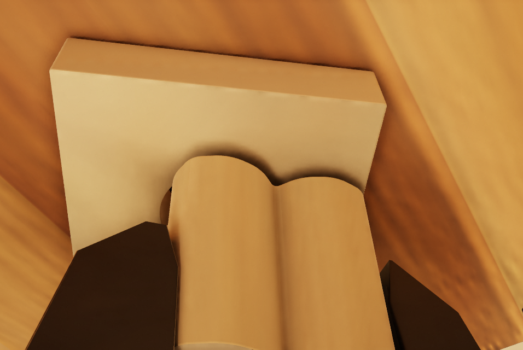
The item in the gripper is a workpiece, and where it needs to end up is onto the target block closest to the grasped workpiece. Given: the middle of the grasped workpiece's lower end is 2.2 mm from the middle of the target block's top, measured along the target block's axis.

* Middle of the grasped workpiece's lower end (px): (256, 225)
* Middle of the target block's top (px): (215, 216)
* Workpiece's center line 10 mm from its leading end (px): (257, 283)
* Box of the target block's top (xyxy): [47, 69, 393, 318]
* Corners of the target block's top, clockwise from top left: (47, 69), (393, 97), (332, 318), (78, 308)
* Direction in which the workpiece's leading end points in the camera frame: [-0.04, -0.71, 0.70]
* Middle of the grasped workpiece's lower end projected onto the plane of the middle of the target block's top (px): (255, 215)
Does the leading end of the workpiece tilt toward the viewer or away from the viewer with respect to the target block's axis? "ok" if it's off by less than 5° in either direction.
Toward
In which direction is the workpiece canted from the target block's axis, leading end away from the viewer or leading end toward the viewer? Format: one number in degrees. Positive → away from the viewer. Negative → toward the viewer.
-7.8
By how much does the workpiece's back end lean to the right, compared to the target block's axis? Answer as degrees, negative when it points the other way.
0.1
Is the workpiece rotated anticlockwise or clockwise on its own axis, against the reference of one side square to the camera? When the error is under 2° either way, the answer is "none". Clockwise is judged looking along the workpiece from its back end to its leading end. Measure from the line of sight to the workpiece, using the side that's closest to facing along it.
Clockwise
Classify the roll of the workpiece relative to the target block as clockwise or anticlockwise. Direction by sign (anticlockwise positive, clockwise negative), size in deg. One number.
-11.0
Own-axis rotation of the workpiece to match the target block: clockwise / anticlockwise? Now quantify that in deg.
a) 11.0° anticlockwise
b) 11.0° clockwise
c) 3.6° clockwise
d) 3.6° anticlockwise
a
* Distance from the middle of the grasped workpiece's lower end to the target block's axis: 6 mm
